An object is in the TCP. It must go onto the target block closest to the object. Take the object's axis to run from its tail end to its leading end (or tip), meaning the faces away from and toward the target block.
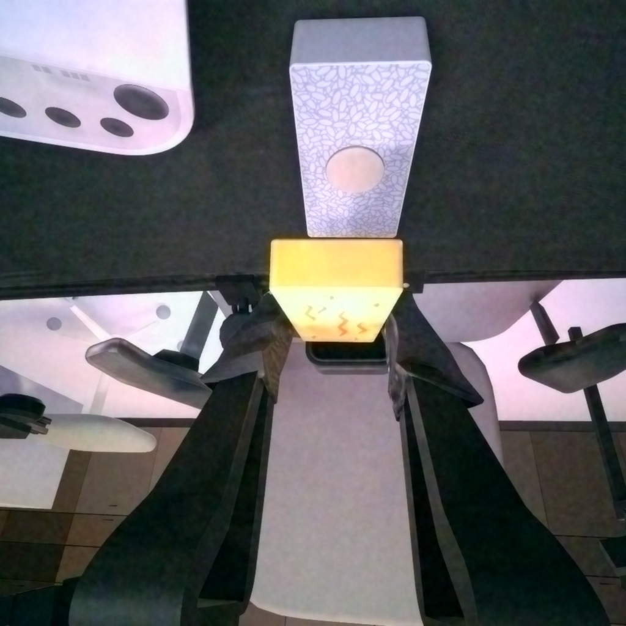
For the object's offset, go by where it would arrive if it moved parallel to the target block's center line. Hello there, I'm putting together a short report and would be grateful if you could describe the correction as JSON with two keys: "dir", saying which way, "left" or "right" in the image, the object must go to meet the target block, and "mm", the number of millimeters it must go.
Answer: {"dir": "right", "mm": 4.9}

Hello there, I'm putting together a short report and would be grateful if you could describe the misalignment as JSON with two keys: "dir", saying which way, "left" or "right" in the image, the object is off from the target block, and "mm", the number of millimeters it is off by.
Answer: {"dir": "left", "mm": 4.9}

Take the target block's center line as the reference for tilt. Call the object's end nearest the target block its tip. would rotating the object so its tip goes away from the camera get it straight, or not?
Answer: yes

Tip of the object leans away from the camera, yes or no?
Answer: No

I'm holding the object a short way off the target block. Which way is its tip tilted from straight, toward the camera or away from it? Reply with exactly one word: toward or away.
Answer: toward
